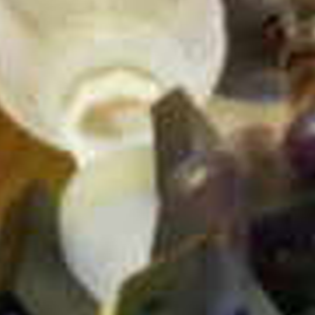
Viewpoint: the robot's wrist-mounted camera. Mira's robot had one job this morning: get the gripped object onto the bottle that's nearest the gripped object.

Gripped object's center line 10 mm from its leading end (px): [144, 247]
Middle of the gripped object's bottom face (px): [137, 210]
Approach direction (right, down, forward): [-0.12, -0.40, 0.91]
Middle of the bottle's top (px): [119, 134]
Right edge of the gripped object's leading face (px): [214, 195]
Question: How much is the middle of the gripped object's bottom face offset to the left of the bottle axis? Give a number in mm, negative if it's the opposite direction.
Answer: -1.1
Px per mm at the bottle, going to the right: 4.8
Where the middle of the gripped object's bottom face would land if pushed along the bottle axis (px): [122, 119]
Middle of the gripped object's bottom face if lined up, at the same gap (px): [134, 226]
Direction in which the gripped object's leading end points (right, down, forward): [-0.13, -0.39, 0.91]
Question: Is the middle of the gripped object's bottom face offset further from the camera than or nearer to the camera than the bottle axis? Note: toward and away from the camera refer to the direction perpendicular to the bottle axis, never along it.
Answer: Nearer
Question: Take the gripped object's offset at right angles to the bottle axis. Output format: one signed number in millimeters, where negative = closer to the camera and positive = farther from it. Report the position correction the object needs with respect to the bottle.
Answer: 3.6
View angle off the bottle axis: 34 deg
